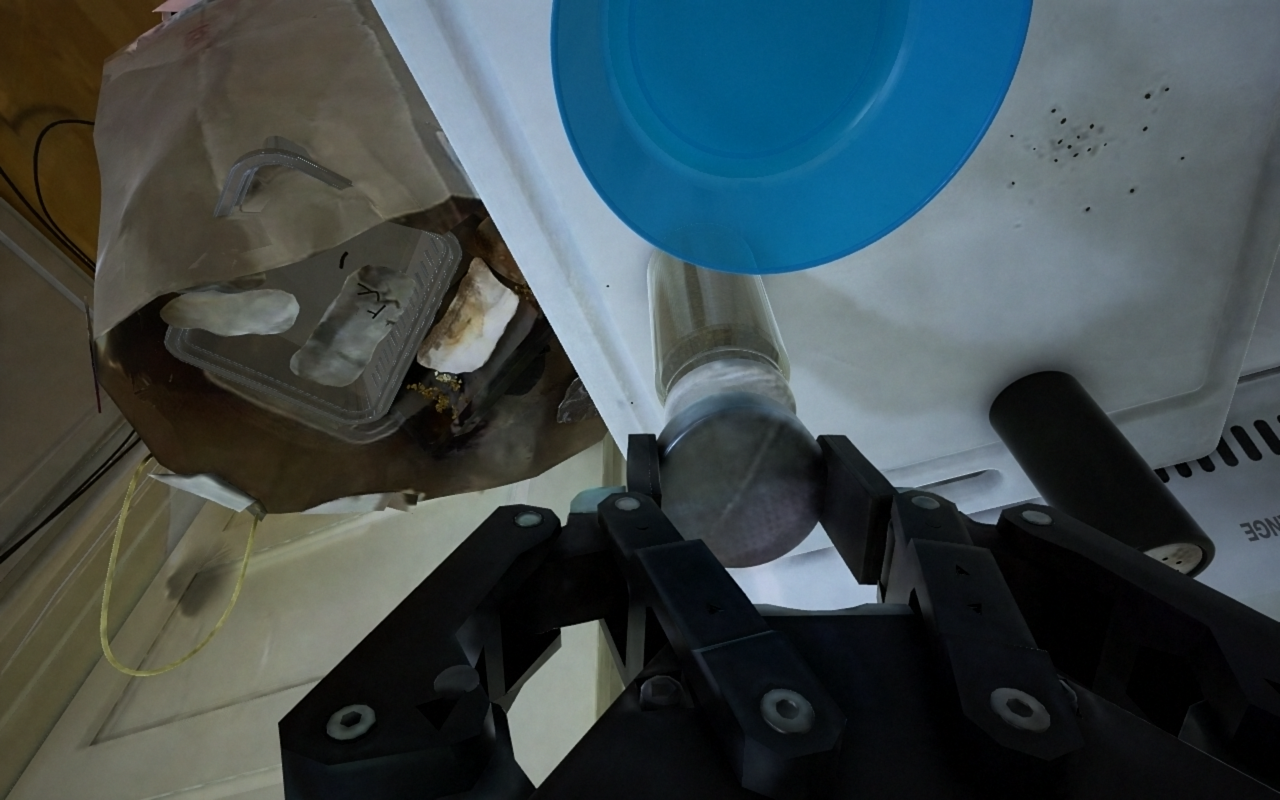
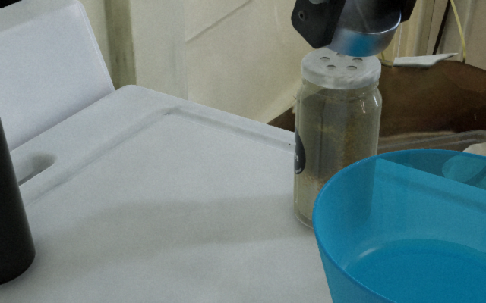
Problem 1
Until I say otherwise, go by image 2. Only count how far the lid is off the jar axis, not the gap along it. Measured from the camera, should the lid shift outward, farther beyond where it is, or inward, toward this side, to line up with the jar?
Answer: Inward
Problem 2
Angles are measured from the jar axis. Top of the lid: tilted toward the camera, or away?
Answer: Toward
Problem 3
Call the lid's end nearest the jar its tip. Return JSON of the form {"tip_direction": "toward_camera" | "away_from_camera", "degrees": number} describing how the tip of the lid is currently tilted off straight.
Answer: {"tip_direction": "away_from_camera", "degrees": 16}
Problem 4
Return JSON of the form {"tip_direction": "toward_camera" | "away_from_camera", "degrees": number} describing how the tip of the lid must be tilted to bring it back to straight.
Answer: {"tip_direction": "toward_camera", "degrees": 16}
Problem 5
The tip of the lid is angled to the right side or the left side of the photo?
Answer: It is angled to the left side.
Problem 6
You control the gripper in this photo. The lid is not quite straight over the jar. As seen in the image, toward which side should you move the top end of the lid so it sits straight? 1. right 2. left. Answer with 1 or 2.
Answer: 2
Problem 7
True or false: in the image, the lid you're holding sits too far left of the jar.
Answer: False
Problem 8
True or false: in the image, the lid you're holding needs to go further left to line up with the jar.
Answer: True
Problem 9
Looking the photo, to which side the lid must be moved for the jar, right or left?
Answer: Left
